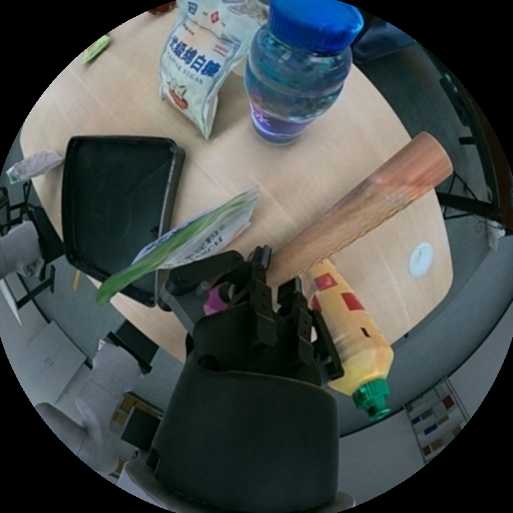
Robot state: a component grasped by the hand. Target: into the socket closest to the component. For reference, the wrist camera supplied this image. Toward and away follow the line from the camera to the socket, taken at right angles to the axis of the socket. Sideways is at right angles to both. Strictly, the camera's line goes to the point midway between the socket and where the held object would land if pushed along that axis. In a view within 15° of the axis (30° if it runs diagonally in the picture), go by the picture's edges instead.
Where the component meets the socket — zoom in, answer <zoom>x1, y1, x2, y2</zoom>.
<zoom>200, 240, 310, 350</zoom>
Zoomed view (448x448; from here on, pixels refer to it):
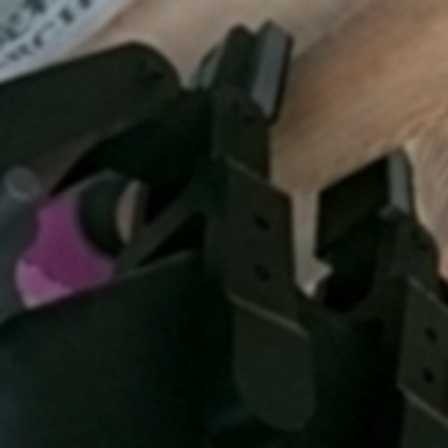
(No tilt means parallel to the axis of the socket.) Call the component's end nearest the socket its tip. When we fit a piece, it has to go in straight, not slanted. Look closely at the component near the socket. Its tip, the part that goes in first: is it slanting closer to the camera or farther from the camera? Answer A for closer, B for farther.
A
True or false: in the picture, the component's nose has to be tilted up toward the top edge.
True
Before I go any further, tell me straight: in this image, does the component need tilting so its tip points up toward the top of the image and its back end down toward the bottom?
Yes
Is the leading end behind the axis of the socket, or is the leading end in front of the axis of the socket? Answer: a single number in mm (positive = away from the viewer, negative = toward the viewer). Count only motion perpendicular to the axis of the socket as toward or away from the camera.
3.0
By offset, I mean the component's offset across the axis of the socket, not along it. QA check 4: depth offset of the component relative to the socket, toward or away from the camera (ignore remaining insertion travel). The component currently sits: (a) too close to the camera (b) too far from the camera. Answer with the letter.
b
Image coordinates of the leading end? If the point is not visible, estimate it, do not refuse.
(157, 222)
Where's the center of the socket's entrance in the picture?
(122, 214)
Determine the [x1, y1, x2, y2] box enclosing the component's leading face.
[115, 179, 197, 266]
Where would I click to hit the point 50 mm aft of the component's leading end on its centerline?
(246, 165)
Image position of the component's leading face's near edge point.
(123, 242)
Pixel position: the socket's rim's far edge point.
(158, 194)
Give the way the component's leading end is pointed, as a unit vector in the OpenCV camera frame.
[-0.51, 0.44, 0.74]
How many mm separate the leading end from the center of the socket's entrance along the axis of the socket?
12.4 mm
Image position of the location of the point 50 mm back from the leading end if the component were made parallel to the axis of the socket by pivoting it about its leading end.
(240, 176)
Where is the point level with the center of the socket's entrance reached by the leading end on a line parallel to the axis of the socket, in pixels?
(142, 230)
